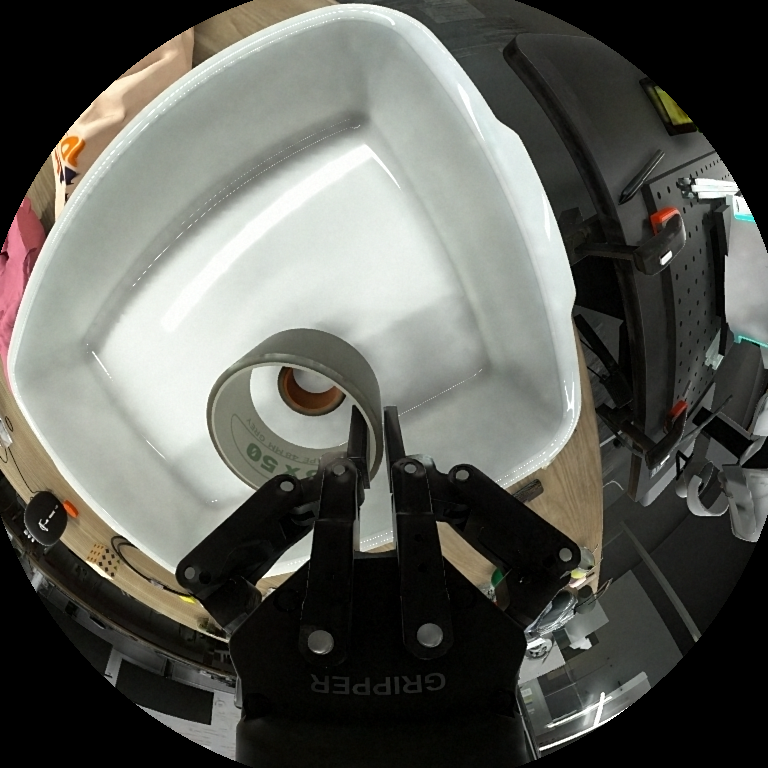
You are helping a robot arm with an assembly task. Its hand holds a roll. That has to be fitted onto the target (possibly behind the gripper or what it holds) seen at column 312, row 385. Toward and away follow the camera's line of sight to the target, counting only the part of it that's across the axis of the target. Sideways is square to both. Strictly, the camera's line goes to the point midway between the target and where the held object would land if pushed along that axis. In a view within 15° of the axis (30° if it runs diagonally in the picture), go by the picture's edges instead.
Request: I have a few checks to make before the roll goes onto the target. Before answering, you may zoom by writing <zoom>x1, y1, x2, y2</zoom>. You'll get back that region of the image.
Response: <zoom>210, 270, 400, 460</zoom>
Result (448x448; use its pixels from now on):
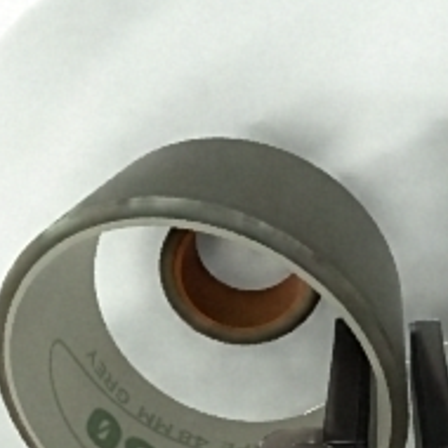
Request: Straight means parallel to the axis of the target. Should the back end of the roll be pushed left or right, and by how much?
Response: Right, 4°
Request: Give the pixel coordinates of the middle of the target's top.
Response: (240, 273)
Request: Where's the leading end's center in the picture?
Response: (233, 301)
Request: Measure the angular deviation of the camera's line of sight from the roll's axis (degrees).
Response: 29 degrees
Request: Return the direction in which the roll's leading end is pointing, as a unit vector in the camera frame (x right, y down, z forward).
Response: [-0.04, -0.40, 0.92]
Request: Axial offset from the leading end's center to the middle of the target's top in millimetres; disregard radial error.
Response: 16 mm
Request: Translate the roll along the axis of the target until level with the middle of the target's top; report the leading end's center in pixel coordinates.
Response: (240, 274)
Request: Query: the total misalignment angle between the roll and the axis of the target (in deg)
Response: 4 degrees
